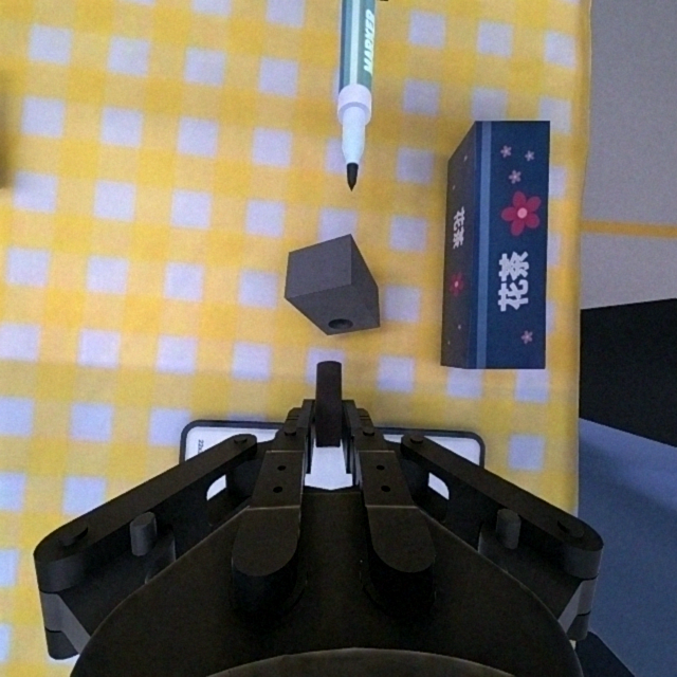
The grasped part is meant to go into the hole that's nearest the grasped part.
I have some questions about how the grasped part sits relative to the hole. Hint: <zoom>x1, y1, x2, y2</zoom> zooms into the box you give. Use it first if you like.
<zoom>250, 240, 460, 450</zoom>
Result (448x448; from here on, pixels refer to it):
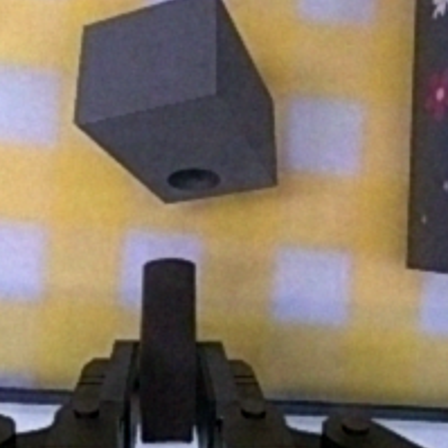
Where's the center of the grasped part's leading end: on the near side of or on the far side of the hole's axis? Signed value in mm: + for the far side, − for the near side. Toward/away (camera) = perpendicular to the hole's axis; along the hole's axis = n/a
-2
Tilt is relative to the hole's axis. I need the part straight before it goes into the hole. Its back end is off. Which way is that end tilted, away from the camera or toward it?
Toward the camera.
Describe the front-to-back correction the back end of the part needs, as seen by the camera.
Leaning away from the camera
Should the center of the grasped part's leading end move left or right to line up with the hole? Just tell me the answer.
right
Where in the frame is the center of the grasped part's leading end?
[168, 265]
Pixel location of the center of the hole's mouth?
[193, 180]
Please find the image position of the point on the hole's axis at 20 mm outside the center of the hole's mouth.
[193, 241]
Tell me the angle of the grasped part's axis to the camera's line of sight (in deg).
68
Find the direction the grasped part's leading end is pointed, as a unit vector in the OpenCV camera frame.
[-0.01, -0.89, 0.46]
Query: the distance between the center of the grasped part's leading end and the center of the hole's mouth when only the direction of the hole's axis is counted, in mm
28
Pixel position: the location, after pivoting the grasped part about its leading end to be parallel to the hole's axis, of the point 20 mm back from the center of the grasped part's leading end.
[167, 336]
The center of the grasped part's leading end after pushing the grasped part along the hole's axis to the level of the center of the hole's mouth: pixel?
[171, 177]
